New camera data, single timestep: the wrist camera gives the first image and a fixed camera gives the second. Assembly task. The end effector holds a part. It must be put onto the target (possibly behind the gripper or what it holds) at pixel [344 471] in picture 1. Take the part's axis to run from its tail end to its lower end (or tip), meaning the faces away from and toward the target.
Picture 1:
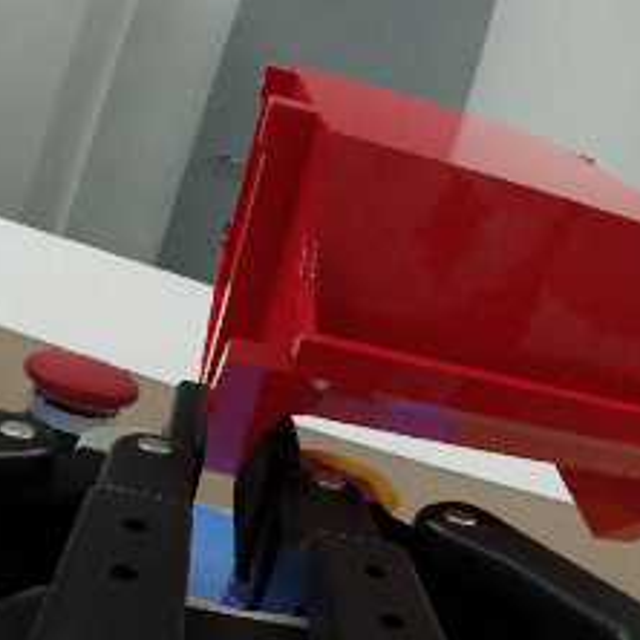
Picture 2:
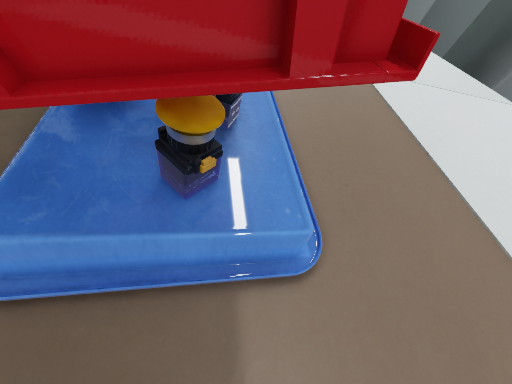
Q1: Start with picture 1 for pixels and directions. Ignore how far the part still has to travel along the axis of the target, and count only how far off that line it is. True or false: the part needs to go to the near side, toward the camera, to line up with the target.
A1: True
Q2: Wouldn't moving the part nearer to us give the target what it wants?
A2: Yes
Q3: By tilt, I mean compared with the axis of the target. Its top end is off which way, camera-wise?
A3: Toward the camera.
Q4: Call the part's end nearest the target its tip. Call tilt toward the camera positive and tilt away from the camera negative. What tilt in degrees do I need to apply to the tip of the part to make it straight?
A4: +14°
